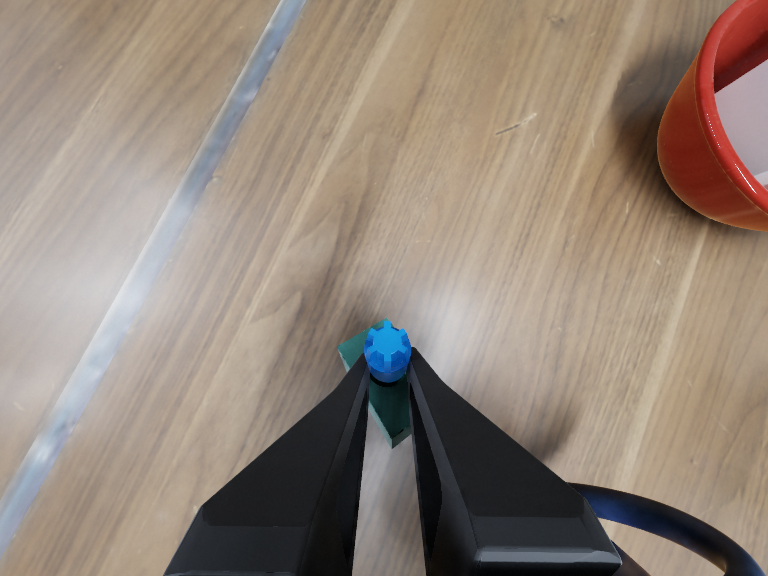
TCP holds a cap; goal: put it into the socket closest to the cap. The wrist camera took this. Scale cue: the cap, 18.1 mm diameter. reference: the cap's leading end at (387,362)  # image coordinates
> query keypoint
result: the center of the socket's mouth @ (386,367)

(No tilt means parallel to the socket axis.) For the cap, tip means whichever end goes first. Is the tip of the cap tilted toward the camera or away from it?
away
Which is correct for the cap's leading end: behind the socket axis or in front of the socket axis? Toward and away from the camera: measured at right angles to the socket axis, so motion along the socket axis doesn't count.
in front
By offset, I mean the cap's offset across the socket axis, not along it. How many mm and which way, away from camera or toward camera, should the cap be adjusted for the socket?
2.6 mm away from the camera.
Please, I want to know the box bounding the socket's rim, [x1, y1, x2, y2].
[367, 348, 406, 387]
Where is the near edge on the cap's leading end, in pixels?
(388,382)
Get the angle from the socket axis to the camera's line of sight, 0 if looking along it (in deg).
21
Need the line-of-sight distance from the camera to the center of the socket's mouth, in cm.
13.2 cm
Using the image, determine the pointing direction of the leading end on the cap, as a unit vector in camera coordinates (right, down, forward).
[0.02, 0.52, 0.86]
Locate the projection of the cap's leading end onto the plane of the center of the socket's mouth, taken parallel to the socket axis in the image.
(388,372)
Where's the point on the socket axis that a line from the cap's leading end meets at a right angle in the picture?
(386,356)
